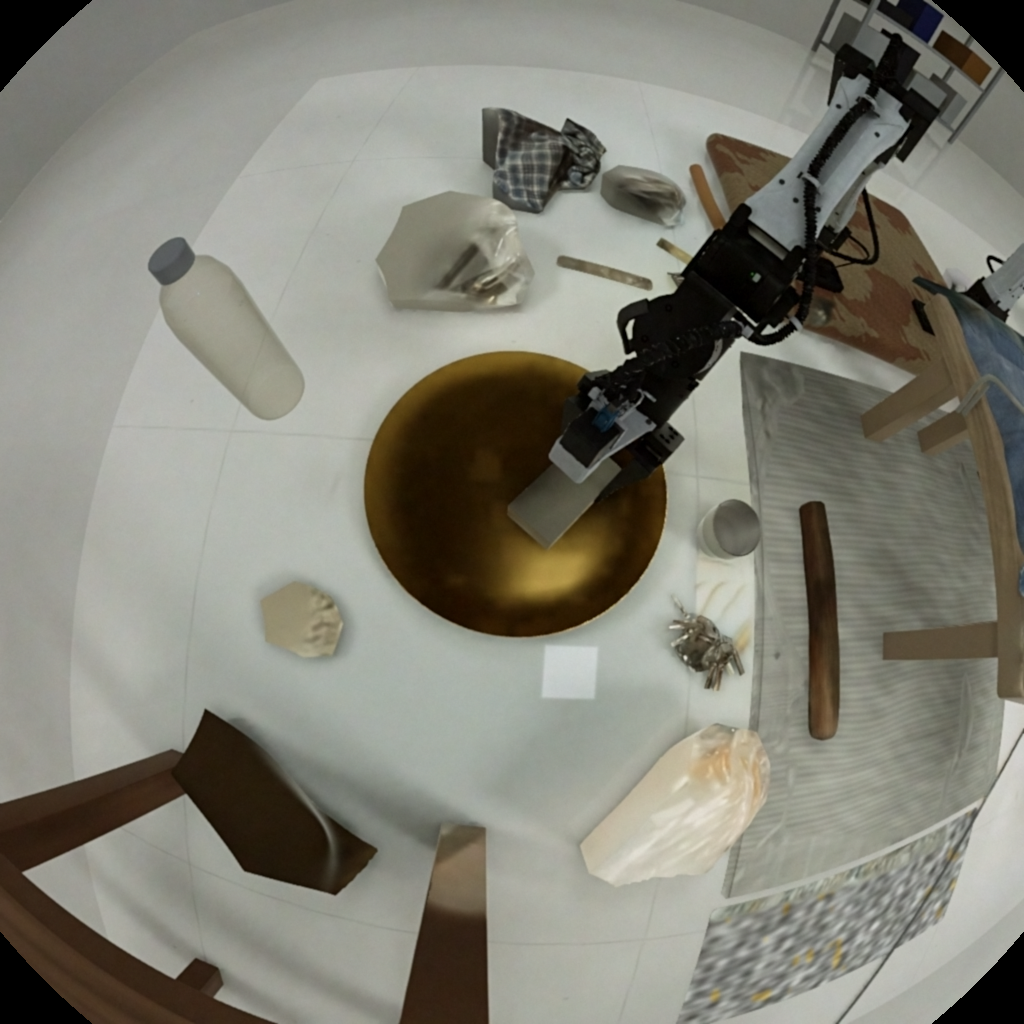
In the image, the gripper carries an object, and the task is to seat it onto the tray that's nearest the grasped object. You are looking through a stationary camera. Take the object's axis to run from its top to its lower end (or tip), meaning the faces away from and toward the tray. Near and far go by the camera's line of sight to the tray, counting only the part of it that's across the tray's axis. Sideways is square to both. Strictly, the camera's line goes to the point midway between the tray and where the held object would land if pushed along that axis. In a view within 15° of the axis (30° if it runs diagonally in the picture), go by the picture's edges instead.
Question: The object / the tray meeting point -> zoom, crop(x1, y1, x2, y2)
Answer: crop(470, 390, 670, 590)
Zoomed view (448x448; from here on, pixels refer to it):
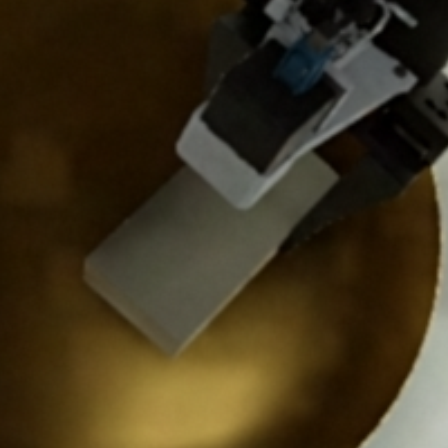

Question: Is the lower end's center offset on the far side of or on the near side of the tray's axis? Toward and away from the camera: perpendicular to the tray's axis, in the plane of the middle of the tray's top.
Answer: near side

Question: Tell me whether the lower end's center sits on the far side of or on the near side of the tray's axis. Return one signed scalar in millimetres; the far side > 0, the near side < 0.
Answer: -1.6
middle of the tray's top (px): [177, 223]
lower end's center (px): [209, 239]
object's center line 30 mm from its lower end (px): [219, 218]
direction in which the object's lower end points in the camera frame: [-0.04, 0.27, 0.96]

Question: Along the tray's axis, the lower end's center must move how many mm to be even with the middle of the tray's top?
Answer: Can't tell exactly at this size: probably 0 to 29 mm. A closer look would help.
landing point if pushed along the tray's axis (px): [208, 241]
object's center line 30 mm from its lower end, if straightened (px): [219, 220]
